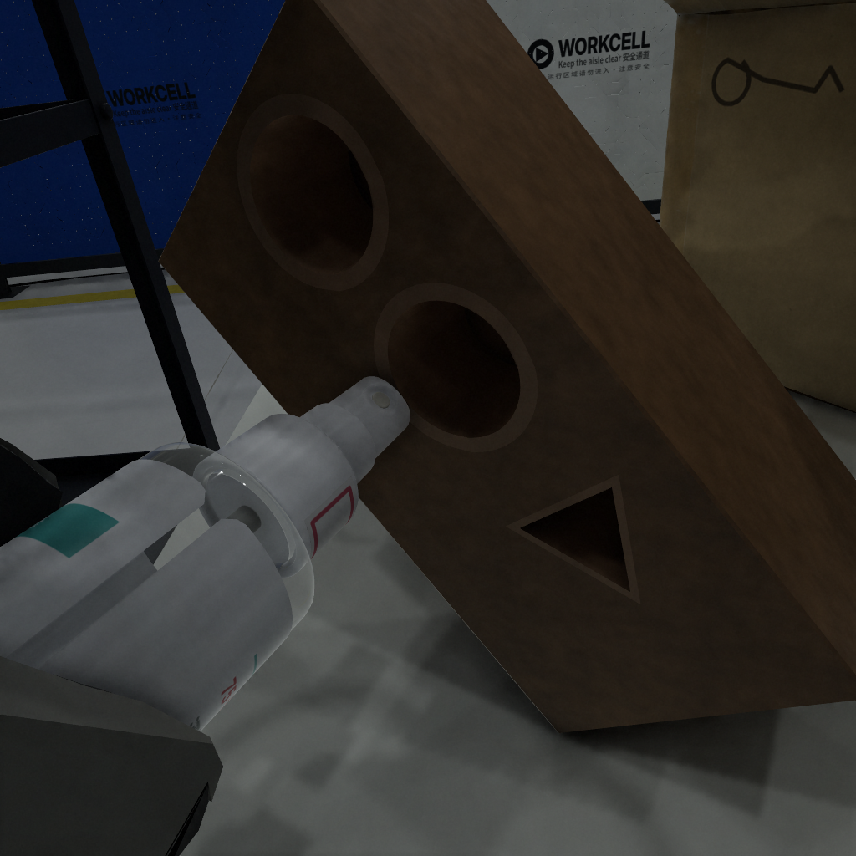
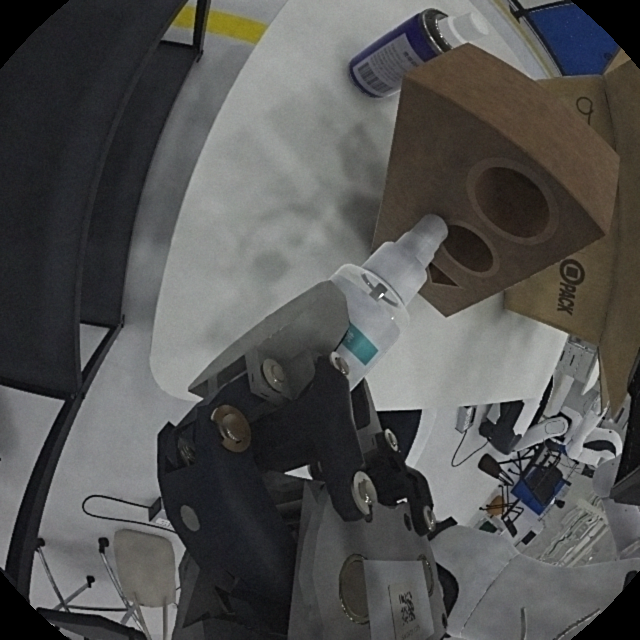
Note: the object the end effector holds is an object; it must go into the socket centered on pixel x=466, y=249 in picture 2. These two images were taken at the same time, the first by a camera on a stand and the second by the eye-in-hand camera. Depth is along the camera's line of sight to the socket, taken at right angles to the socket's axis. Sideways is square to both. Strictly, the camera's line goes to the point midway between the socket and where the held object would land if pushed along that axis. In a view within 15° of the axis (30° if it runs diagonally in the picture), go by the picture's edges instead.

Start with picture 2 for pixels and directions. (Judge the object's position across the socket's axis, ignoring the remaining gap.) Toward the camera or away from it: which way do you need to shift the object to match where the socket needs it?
Away
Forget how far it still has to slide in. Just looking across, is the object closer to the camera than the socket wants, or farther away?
closer
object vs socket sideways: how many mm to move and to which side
19.1 mm, right
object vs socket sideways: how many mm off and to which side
19.1 mm, left
